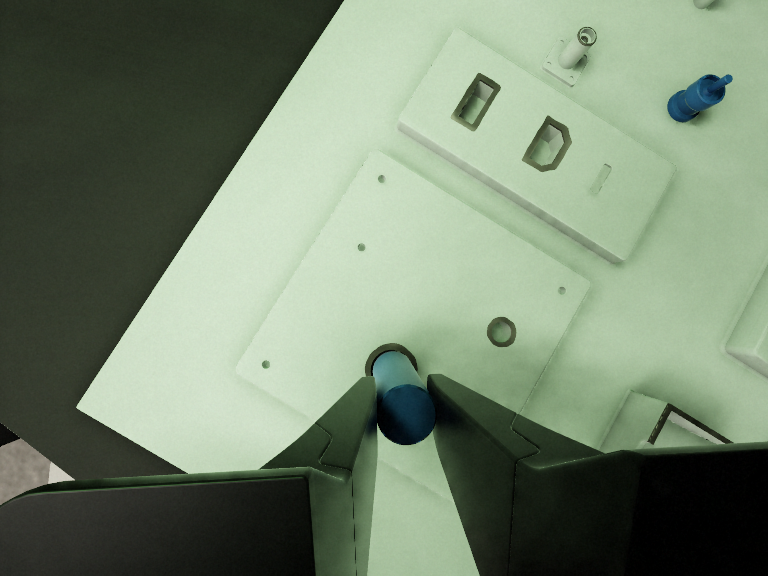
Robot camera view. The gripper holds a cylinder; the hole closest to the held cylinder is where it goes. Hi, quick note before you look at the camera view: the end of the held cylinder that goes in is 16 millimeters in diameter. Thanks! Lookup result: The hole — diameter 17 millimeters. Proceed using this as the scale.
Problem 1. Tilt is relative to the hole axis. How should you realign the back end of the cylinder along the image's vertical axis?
Tilt it up

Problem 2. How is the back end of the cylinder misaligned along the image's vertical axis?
Tilted down

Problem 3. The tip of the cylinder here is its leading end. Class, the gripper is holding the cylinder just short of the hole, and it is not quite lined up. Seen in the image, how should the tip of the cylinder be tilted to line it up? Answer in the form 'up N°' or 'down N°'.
down 2°
